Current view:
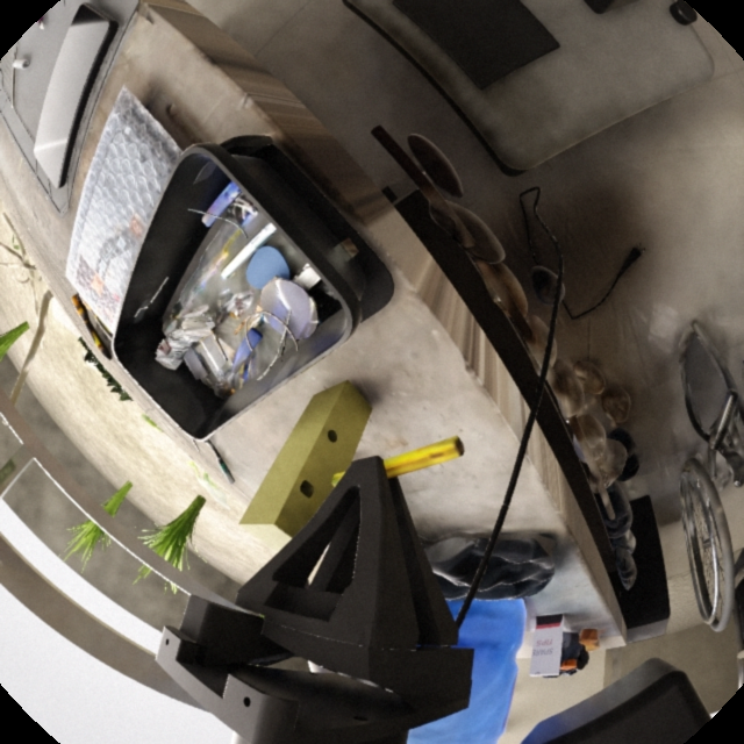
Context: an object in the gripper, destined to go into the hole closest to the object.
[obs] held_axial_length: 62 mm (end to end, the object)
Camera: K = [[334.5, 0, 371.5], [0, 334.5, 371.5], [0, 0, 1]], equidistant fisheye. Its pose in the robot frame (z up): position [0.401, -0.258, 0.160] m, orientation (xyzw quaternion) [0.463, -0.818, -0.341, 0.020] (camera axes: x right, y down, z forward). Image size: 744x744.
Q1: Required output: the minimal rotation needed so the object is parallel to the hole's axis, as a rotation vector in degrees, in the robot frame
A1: [-6, 0, 1]
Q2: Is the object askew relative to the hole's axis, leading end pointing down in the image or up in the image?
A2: down
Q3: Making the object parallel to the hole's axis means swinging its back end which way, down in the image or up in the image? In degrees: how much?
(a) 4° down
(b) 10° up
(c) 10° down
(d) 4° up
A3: a
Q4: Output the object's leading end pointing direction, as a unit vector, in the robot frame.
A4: [0.02, 0.99, 0.11]
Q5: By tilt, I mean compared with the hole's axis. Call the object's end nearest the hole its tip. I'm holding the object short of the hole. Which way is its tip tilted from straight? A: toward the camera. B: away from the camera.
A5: A
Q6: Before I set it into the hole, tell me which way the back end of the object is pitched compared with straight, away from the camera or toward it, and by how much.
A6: Away from the camera by 5°
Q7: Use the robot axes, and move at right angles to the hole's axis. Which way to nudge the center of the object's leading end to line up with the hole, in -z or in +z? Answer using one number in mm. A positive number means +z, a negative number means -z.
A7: 0.5
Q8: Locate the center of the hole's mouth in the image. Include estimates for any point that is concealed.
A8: (307, 489)
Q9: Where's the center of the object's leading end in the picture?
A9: (336, 483)
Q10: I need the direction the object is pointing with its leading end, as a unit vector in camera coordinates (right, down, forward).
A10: [-0.81, 0.39, 0.44]
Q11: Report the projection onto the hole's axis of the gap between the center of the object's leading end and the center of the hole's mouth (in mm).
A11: 20.8
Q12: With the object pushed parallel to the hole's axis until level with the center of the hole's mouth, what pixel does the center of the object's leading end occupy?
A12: (307, 488)
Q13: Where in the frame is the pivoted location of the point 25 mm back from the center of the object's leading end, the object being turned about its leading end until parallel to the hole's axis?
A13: (378, 474)
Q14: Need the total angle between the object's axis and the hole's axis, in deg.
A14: 7
